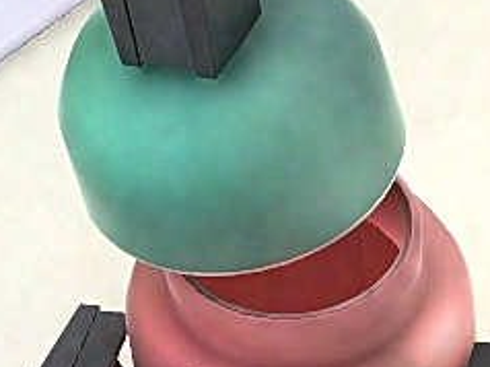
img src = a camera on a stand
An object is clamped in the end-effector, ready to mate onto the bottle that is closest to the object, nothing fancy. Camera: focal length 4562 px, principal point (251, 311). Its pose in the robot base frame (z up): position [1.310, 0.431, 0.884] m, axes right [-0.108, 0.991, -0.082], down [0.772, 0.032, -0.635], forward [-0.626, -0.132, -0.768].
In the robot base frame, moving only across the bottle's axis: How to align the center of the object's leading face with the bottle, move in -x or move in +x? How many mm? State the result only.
+x, 12.8 mm
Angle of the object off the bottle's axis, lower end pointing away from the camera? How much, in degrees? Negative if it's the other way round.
-4.9
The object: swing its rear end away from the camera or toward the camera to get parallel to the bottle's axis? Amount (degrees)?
Toward, 4.9°
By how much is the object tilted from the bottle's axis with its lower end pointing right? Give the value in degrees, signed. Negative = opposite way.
+8.3
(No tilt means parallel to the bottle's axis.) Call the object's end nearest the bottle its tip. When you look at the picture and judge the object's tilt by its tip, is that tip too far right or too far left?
The tip is too far right.
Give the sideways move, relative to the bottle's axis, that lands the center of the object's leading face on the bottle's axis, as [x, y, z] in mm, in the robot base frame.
[12.8, 10.9, 0.0]
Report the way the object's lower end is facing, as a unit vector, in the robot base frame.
[0.05, 0.16, -0.99]
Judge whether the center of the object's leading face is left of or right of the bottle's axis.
Left
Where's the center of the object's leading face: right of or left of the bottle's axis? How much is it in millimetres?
Left, 8.1 mm
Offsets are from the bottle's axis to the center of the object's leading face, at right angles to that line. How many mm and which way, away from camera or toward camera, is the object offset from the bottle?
14.7 mm away from the camera.
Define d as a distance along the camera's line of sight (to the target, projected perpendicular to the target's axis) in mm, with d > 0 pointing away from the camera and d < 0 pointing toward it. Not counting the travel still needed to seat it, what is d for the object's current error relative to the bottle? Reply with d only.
14.7
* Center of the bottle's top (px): (289, 225)
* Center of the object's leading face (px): (244, 160)
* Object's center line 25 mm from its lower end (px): (217, 80)
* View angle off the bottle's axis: 40.8°
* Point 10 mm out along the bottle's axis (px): (286, 195)
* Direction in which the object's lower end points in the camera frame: [0.23, 0.67, 0.70]
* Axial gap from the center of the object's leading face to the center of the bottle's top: 6.2 mm
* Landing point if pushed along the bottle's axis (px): (246, 179)
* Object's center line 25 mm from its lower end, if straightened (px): (234, 84)
